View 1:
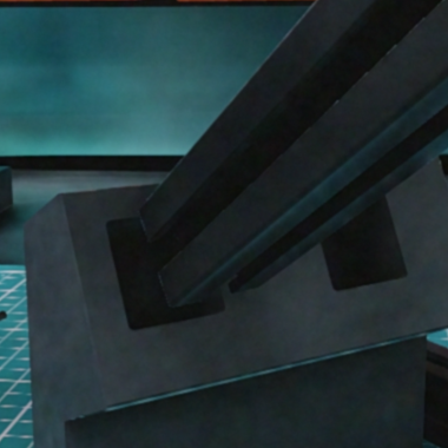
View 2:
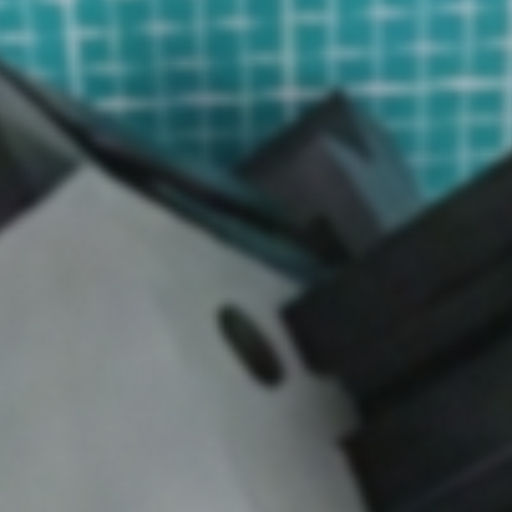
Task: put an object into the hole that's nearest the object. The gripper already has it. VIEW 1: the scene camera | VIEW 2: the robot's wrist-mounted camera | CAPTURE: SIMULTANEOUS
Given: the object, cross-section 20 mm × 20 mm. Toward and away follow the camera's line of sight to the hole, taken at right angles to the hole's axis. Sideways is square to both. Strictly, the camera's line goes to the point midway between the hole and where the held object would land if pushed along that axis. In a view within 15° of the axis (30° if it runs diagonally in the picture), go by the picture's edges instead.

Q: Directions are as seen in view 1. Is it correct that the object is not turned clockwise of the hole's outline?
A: Yes
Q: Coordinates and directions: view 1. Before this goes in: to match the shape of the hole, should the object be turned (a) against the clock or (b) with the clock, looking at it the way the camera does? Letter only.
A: b
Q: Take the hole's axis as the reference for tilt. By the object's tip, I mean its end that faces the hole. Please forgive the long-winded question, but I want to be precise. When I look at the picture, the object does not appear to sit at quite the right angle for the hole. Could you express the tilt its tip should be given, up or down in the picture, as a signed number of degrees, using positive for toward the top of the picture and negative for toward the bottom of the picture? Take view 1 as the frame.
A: +7°
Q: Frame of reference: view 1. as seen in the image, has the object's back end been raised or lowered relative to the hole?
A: it's been raised.
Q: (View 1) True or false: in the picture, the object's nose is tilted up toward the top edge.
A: False
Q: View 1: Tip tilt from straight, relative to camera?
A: 2° away from the camera.
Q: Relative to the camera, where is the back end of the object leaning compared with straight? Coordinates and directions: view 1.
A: Toward the camera
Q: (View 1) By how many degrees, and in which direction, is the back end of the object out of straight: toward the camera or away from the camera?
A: 2°, toward the camera
